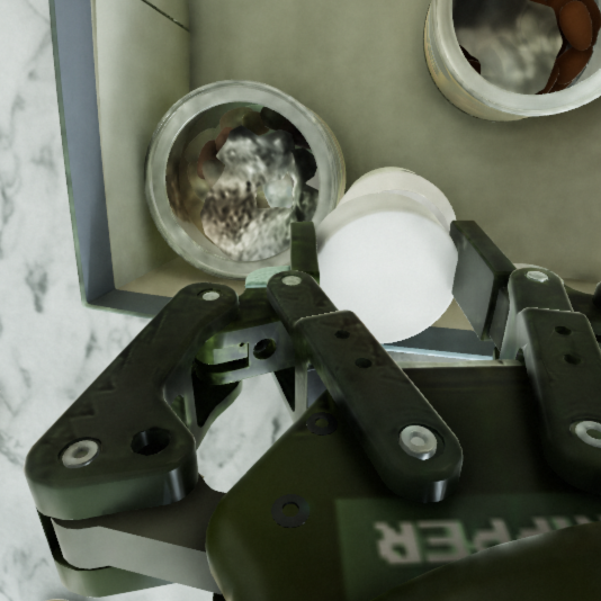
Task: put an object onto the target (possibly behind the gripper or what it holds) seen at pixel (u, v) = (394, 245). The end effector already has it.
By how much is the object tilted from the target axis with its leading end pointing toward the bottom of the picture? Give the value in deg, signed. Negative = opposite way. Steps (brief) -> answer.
Leading end at [376, 260]
10 mm back along its center line: [381, 273]
If it were straight, that would be at [376, 266]
The difference has a component of 7.3 px toward the bottom of the picture
At about 3.09 px/mm, that's 7.3 / 3.09 = 2.4 mm
Its tail end leans asin(2.4 / 10) = 14° that way, so its leading end points toward the top of the picture
Answer: -14

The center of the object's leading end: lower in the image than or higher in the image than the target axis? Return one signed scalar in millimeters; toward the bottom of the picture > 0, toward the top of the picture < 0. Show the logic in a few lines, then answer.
Leading end at [376, 260], target at [394, 245]
Gap along the axis ≈ 19.6 mm
Pushed straight on, it lands at [376, 249]
Its miss has a component of 4.7 px toward the bottom of the picture
Scale that way ≈ 2.68 px/mm
Offset = 4.7 / 2.68 = 1.8 mm
Answer: 1.8

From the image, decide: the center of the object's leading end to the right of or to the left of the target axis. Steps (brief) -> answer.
Leading end at [376, 260], target at [394, 245]
Gap along the axis ≈ 19.6 mm
Pushed straight on, it lands at [376, 249]
Its miss has a component of 17.3 px to the left
Scale that way ≈ 2.74 px/mm
Offset = 17.3 / 2.74 = 6.3 mm
Answer: Left

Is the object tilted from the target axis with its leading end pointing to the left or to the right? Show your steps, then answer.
Leading end at [376, 260]
10 mm back along its center line: [381, 273]
If it were straight, that would be at [376, 266]
The difference has a component of 5.5 px to the right
At about 3.2 px/mm, that's 5.5 / 3.2 = 1.7 mm
Its tail end leans asin(1.7 / 10) = 10° that way, so its leading end points to the left
Answer: Left
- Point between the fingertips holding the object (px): [378, 246]
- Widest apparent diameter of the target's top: 114 px
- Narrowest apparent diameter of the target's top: 108 px
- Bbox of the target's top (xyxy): [339, 190, 451, 298]
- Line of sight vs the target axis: 10°
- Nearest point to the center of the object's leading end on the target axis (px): [396, 255]
